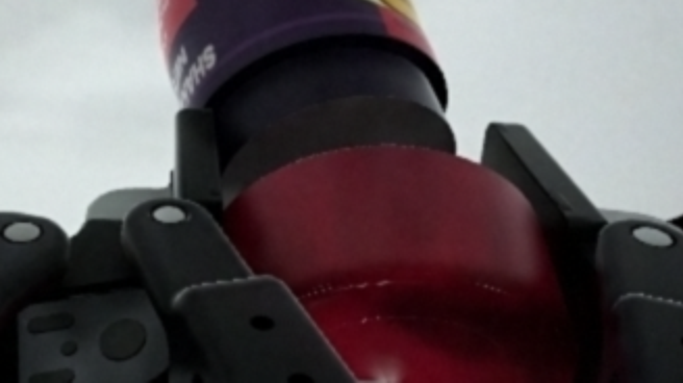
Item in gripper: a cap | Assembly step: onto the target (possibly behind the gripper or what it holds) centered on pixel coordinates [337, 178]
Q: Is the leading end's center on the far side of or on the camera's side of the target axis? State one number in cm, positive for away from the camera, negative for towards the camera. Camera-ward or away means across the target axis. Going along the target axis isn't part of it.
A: -0.59

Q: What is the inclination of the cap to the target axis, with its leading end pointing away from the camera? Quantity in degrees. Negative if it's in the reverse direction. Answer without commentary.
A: 8
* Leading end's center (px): [369, 259]
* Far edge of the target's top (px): [359, 239]
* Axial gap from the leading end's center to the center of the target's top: 1.97 cm
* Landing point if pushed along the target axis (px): [333, 158]
